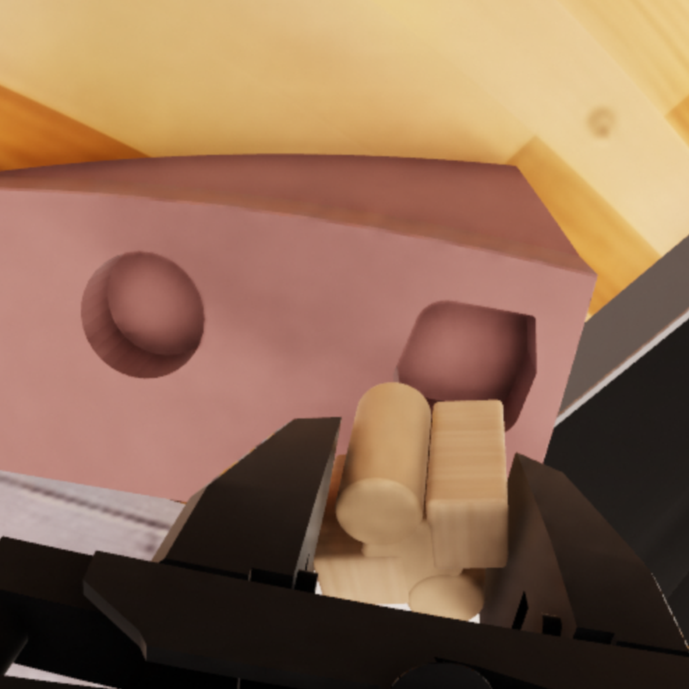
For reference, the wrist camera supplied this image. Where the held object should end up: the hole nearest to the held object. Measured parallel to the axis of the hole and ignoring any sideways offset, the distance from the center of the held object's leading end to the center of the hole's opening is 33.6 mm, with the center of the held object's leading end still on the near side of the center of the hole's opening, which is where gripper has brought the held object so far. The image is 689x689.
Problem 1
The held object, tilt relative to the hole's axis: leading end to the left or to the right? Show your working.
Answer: Leading end at [420, 452]
20 mm back along its center line: [412, 530]
If it were straight, that would be at [419, 512]
The difference has a component of 8.6 px to the left
At about 6.72 px/mm, that's 8.6 / 6.72 = 1.3 mm
Its rear end leans asin(1.3 / 20) = 4° that way, so its leading end points to the right
=> right
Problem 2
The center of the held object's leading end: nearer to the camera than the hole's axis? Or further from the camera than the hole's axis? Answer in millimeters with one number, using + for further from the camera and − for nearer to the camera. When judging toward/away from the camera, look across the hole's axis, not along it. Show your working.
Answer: Leading end at [420, 452], hole at [466, 369]
Gap along the axis ≈ 33.6 mm
Pushed straight in, it lands at [421, 382]
Its miss has a component of 10.3 px further from the camera
Scale that way ≈ 4.45 px/mm
Offset = 10.3 / 4.45 = 2.3 mm
=> 2.3
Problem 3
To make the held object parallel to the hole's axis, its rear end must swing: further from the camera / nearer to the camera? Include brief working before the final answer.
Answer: If it were straight, the held object would be seen about 26° from end-on
It's seen about 36° from end-on
Its rear end leans 36 - 26 = 10° further from the camera, so its leading end points nearer to the camera
=> nearer
